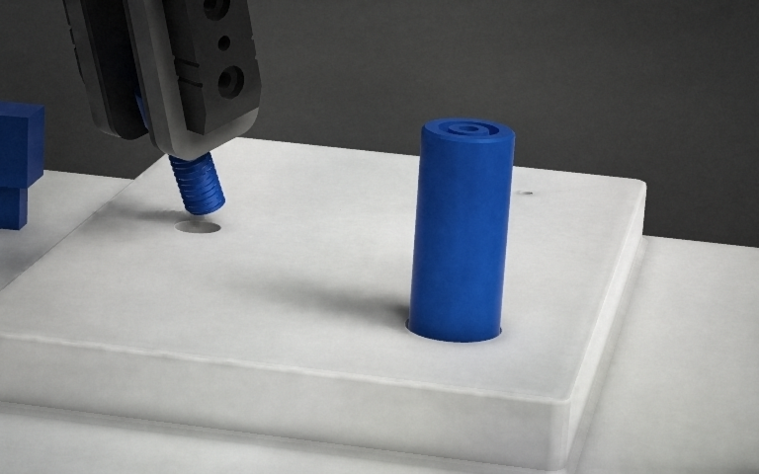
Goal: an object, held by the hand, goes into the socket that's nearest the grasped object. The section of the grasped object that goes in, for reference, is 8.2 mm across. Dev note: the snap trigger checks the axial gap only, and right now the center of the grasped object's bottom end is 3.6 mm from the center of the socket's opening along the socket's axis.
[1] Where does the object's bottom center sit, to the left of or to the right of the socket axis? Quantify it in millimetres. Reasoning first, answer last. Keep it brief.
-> Bottom at [205, 204], socket at [197, 226]
Gap along the axis ≈ 3.6 mm
Pushed straight in, it lands at [204, 221]
Its miss has a component of 6.9 px to the right
Scale that way ≈ 5.06 px/mm
Offset = 6.9 / 5.06 = 1.4 mm
So: Right, 1.4 mm
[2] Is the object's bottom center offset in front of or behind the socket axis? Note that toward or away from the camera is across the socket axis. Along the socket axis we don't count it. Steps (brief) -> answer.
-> Bottom at [205, 204], socket at [197, 226]
Gap along the axis ≈ 3.6 mm
Pushed straight in, it lands at [204, 221]
Its miss has a component of 4.9 px away from the viewer
Scale that way ≈ 1.39 px/mm
Offset = 4.9 / 1.39 = 3.5 mm
So: Behind
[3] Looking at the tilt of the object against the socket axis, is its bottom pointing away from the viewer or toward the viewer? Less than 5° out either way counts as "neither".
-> Away
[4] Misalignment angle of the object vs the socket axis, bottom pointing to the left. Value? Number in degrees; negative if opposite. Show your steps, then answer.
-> Bottom at [205, 204]
10 mm back along its center line: [191, 162]
If it were straight, that would be at [207, 155]
The difference has a component of 15.3 px to the left
At about 5.09 px/mm, that's 15.3 / 5.09 = 3.0 mm
Its back end leans asin(3.0 / 10) = 17° that way, so its bottom points to the right
So: -17
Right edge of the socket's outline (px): [220, 227]
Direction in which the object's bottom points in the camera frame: [0.23, 0.82, 0.52]
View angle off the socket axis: 74°
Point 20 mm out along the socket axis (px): [201, 128]
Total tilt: 23°
